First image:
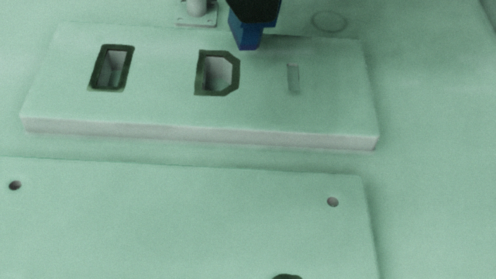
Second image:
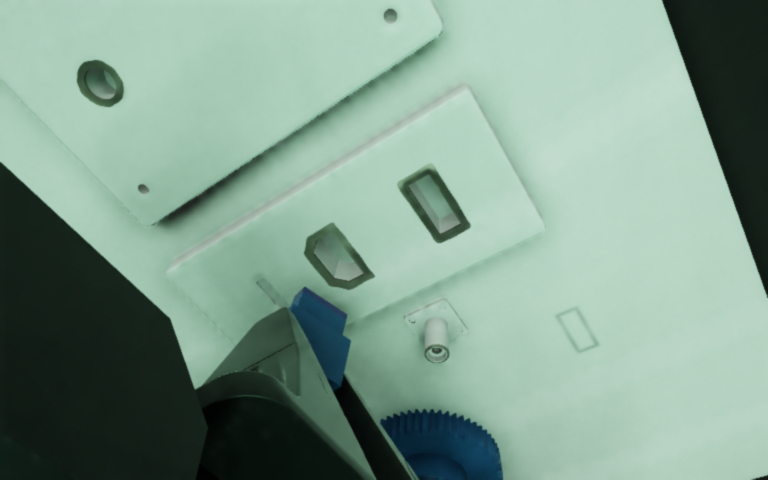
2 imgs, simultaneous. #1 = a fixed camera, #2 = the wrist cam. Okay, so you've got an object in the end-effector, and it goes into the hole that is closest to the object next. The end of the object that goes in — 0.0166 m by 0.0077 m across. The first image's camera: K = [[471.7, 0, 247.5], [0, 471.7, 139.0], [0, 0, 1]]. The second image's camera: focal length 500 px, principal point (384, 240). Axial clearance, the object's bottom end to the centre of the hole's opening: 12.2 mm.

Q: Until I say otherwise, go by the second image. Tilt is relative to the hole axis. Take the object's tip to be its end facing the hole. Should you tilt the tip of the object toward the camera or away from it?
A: away
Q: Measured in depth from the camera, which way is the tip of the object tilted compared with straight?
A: Toward the camera
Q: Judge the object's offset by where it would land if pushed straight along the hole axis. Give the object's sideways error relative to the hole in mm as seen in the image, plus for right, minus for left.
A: -0.6 mm
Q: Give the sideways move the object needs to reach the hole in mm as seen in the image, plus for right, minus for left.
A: +0.6 mm
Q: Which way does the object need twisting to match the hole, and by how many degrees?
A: Clockwise, 18°
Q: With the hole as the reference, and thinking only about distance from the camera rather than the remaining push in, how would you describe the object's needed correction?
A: Closer to the camera
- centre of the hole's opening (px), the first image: (217, 72)
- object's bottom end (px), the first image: (243, 35)
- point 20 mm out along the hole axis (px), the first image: (218, 26)
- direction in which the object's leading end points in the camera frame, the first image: [-0.17, 0.68, 0.72]
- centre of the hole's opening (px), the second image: (335, 260)
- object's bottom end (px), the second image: (319, 307)
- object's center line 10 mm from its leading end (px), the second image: (312, 330)
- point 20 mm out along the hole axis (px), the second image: (324, 297)
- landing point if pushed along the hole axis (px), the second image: (326, 284)
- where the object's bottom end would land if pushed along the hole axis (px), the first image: (241, 62)
